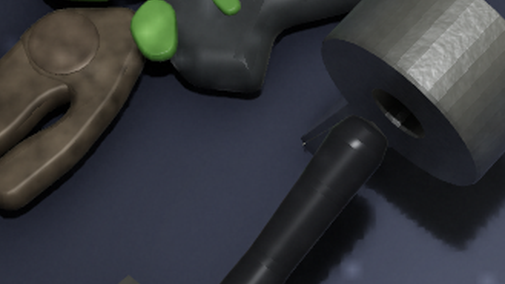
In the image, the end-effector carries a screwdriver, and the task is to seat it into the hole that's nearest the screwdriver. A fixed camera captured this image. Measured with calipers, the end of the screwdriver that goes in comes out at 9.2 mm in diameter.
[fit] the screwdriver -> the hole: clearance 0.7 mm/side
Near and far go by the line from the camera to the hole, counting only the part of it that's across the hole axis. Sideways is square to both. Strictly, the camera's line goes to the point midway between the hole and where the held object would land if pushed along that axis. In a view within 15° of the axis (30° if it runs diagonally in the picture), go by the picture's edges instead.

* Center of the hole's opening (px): (398, 113)
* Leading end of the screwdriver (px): (374, 122)
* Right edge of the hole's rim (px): (423, 137)
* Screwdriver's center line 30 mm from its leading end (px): (256, 278)
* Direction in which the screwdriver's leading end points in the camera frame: [0.60, -0.80, 0.04]
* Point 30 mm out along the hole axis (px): (265, 254)
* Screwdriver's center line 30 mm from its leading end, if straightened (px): (242, 262)
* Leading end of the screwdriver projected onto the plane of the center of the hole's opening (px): (384, 111)
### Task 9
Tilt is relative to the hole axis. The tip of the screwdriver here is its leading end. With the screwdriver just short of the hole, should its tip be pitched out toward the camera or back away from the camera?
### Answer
Back away from the camera
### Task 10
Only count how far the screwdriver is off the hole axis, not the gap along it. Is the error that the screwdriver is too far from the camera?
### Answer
Yes
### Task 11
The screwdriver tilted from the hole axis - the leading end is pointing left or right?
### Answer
Left
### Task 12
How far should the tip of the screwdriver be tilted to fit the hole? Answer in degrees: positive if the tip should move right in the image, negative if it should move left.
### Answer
+6°
